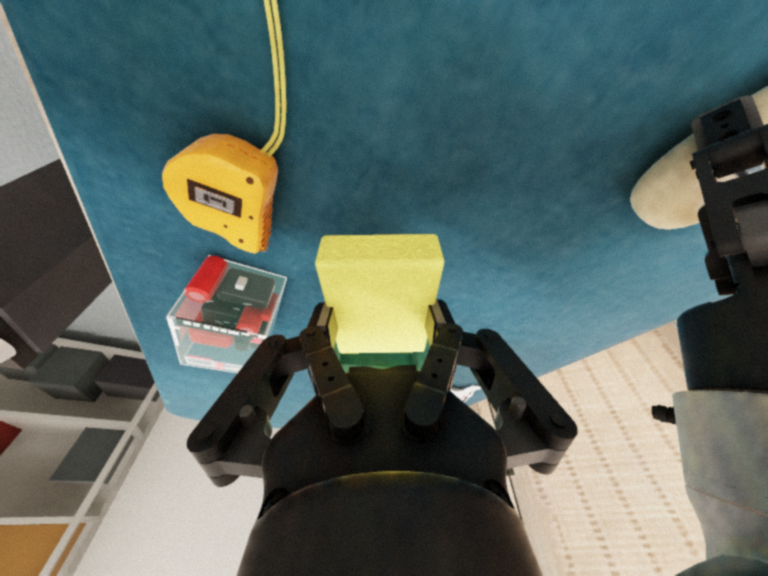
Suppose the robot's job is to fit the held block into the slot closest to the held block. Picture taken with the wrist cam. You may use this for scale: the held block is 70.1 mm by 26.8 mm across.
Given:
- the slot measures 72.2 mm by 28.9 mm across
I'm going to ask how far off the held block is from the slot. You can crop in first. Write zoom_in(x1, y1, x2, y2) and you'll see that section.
zoom_in(290, 210, 500, 420)
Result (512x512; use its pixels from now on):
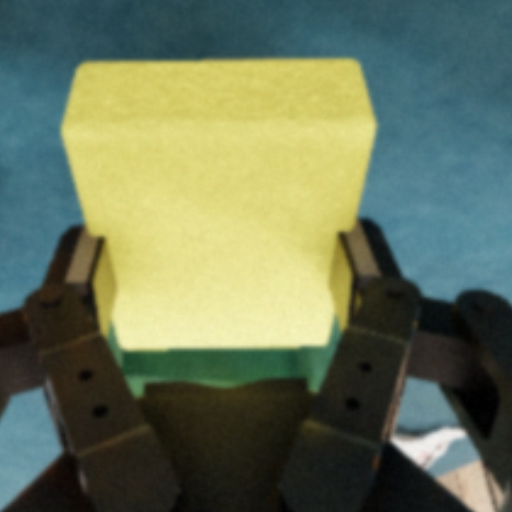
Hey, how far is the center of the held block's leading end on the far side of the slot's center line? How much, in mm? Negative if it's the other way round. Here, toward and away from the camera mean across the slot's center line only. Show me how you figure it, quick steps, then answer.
Leading end at [223, 316], slot at [218, 345]
Gap along the axis ≈ 25.0 mm
Pushed straight in, it lands at [213, 349]
Its miss has a component of 6.0 px towards the camera
Scale that way ≈ 2.39 px/mm
Offset = 6.0 / 2.39 = 2.5 mm
So: -2.5
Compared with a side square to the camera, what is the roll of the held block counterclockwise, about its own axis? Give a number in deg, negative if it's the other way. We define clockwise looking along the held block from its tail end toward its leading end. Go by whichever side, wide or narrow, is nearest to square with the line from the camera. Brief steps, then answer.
Across its leading end, its midline runs from [123, 318] to [322, 314]
Square to the camera, that would run from [123, 318] to [322, 313]
So it's rolled about 0°
So: 0
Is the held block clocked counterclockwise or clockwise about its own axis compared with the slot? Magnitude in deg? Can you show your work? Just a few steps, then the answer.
Across its leading end, its midline runs from [123, 318] to [322, 314]
Matched to the slot, that would run from [123, 317] to [323, 314]
So it's rolled about 0°
So: 0°
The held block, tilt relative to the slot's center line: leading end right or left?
Right
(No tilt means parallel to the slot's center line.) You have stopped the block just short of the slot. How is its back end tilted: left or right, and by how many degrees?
Left, 10°
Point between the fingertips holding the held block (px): [221, 234]
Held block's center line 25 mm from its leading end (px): [222, 274]
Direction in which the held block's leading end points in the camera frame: [0.00, 0.69, 0.73]
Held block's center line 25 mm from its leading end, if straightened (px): [235, 276]
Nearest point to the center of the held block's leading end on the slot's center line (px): [229, 311]
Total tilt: 10°
